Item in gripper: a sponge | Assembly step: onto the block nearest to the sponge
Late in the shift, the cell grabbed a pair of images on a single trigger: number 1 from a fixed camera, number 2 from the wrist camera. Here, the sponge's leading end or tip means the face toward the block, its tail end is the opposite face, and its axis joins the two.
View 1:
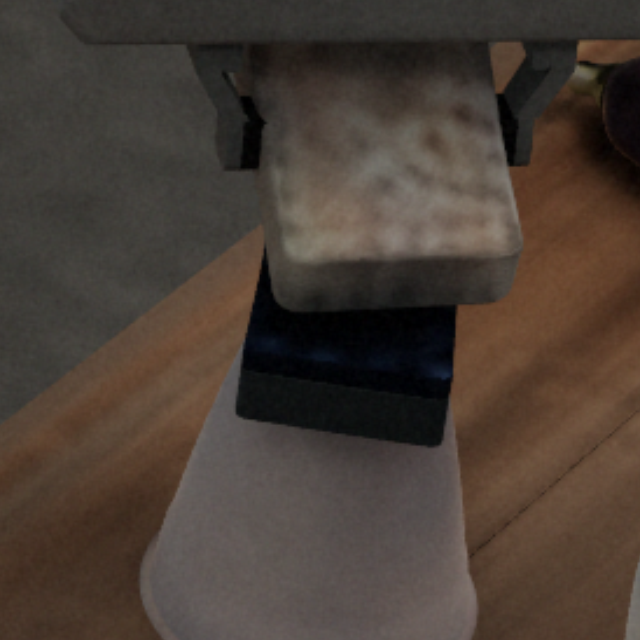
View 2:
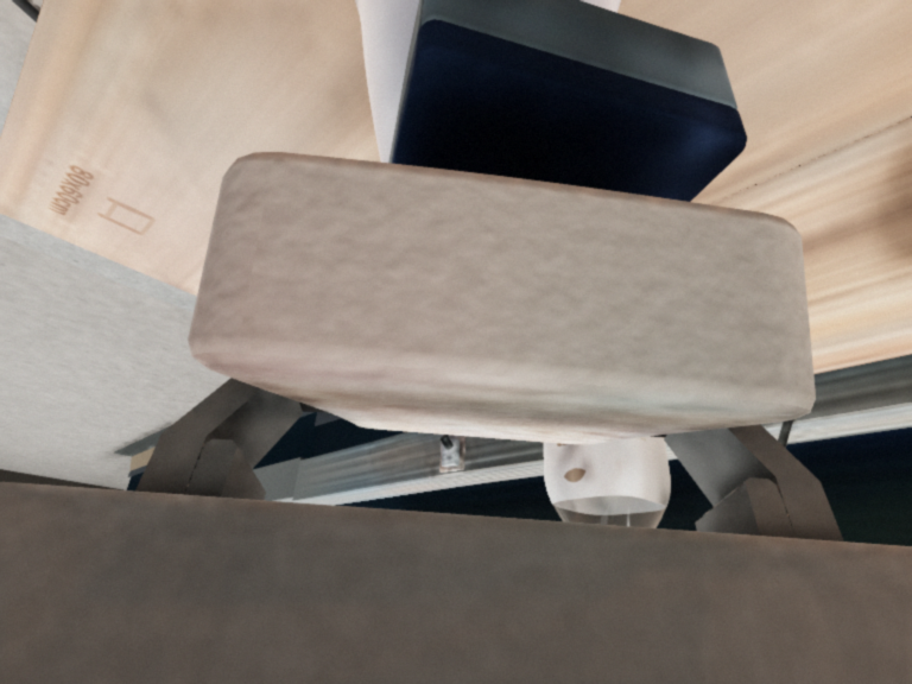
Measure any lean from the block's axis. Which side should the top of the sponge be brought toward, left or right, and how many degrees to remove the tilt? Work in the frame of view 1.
Left, 3°
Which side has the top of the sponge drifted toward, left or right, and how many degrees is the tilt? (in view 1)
Right, 3°
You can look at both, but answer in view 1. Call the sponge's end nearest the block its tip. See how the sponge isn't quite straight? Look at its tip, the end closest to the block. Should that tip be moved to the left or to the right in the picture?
Right
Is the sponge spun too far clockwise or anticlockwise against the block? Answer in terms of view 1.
anticlockwise
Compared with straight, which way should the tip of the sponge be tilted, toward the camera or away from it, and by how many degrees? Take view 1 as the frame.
Toward the camera, 14°
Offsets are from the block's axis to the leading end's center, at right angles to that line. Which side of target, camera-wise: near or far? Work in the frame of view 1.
Far.
